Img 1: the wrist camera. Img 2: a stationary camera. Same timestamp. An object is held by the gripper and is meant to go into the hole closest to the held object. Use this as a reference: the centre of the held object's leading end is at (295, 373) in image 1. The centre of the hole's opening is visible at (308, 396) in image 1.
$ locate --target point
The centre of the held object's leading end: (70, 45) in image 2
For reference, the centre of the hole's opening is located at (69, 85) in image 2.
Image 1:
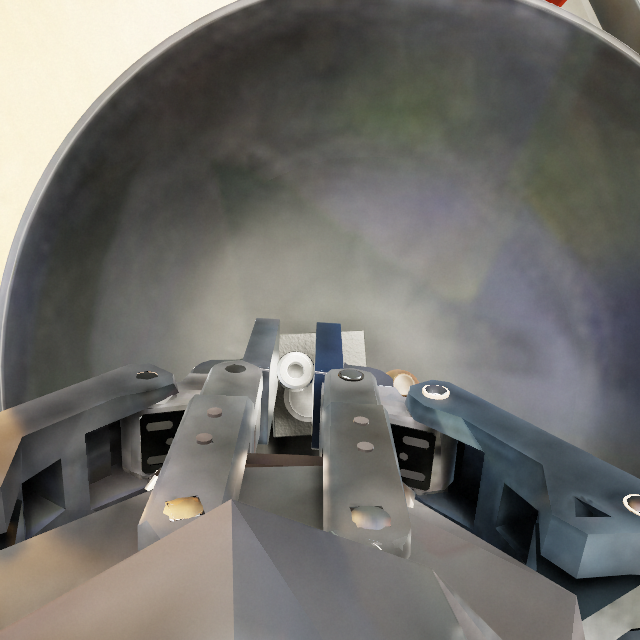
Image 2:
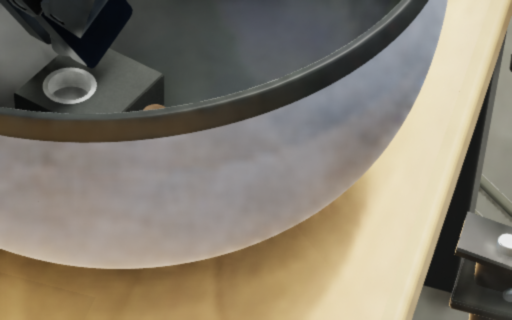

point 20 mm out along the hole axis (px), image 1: (315, 393)
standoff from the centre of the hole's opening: 8.5 mm
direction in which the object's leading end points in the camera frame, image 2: [0.02, 0.74, 0.67]
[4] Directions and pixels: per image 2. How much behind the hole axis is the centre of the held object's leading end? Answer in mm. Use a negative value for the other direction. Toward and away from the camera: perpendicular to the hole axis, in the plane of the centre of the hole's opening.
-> 8.0
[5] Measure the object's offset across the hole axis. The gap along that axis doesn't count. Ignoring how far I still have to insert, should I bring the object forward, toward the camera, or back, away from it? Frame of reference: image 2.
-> I should bring it forward.
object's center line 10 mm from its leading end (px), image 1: (295, 370)
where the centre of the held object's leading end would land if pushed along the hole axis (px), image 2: (72, 66)
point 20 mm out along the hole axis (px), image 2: (67, 32)
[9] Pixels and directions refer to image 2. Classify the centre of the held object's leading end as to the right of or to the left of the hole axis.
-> right
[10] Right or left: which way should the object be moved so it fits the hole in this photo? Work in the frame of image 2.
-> left
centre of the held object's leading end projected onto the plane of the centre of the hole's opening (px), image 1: (293, 375)
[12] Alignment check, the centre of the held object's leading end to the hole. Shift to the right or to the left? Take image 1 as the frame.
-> right
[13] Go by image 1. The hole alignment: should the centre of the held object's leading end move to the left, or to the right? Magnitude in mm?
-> 4.8 mm right
